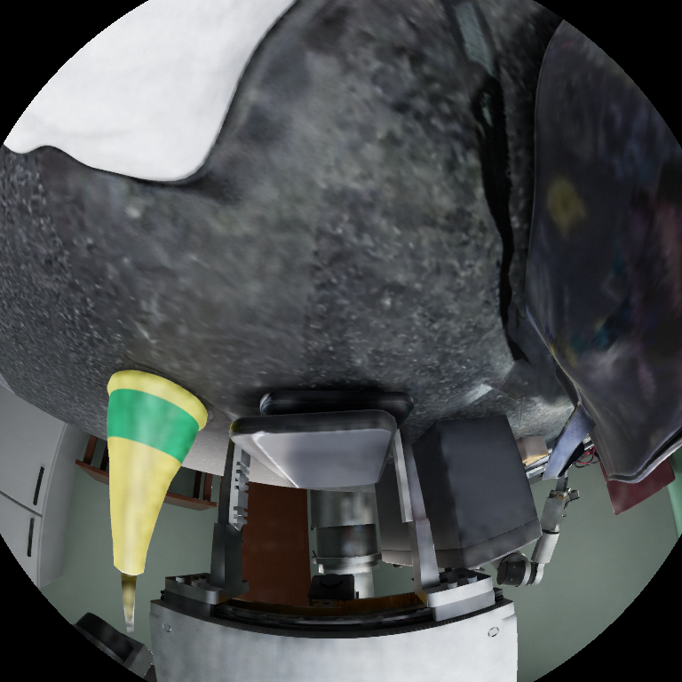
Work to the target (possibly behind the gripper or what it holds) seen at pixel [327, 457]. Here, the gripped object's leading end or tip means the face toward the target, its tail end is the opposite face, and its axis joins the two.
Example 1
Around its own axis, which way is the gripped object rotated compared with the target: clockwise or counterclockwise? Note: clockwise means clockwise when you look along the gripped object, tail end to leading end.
Counterclockwise
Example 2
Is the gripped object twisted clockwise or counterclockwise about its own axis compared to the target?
Counterclockwise
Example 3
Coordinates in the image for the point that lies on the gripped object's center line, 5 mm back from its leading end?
x=326, y=464
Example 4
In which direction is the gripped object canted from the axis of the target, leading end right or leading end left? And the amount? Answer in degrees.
Right, 0.8°
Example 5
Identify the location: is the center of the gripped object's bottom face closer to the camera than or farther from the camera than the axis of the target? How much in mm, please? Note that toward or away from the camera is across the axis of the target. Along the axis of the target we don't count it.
Unclear from this view: probably between 16.0 mm closer and 5.0 mm closer. A closer look or another angle would help.
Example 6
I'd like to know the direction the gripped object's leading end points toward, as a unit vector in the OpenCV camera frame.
[-0.05, -0.77, 0.64]
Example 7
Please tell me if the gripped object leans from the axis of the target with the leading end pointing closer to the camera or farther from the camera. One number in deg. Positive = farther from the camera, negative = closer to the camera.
-1.8
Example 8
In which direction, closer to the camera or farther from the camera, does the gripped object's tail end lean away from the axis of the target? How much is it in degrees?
Farther, 1.8°
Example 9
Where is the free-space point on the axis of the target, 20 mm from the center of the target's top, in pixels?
x=329, y=485
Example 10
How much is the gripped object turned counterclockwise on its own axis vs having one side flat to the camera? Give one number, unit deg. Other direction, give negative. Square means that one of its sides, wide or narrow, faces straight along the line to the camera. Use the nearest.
6.3
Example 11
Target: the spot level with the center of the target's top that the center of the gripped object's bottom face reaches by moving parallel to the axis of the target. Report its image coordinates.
x=326, y=451
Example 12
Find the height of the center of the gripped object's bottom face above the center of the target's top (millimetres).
4.0 mm
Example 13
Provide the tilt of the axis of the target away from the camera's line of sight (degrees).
72.8°
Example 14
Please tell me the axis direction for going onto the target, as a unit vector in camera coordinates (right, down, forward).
[-0.07, -0.74, 0.66]
